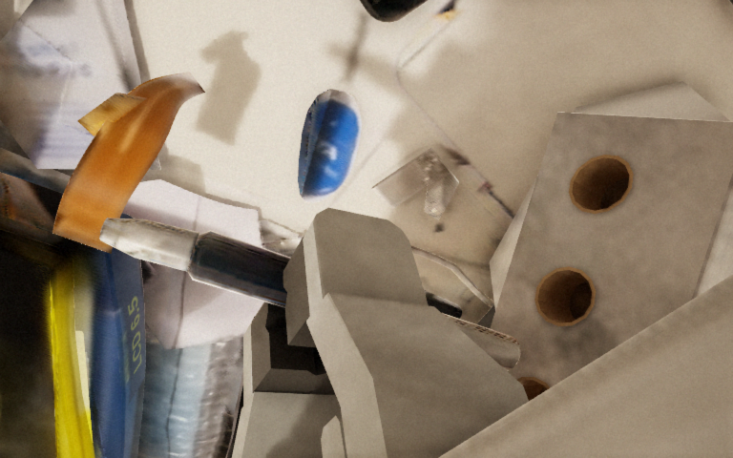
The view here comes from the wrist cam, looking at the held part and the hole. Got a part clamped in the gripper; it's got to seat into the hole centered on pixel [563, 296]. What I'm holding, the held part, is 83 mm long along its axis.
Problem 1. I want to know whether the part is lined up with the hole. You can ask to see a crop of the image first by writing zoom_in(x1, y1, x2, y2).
zoom_in(413, 138, 733, 458)
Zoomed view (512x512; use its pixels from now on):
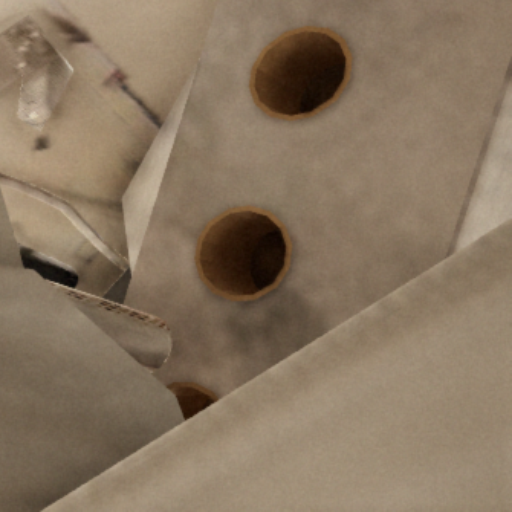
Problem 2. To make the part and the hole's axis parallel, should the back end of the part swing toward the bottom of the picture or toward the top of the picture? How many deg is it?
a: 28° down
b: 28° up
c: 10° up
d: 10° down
d
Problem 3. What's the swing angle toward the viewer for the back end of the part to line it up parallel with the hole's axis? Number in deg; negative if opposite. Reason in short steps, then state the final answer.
Leading end at (158, 347)
10 mm back along its center line: (95, 327)
If it were straight, that would be at (117, 345)
The difference has a component of 27.3 px away from the viewer
At about 6.81 px/mm, that's 27.3 / 6.81 = 4.0 mm
Its back end leans asin(4.0 / 10) = 24° that way, so its leading end points toward the viewer
Answer: +24
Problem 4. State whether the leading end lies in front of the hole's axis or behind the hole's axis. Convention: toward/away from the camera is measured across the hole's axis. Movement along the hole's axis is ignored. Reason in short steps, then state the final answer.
Leading end at (158, 347), hole at (241, 252)
Gap along the axis ≈ 14.3 mm
Pushed straight in, it lands at (208, 349)
Its miss has a component of 25.6 px away from the viewer
Scale that way ≈ 6.67 px/mm
Offset = 25.6 / 6.67 = 3.8 mm
Answer: behind
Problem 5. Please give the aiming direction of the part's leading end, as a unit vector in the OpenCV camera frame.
[0.90, 0.33, 0.30]
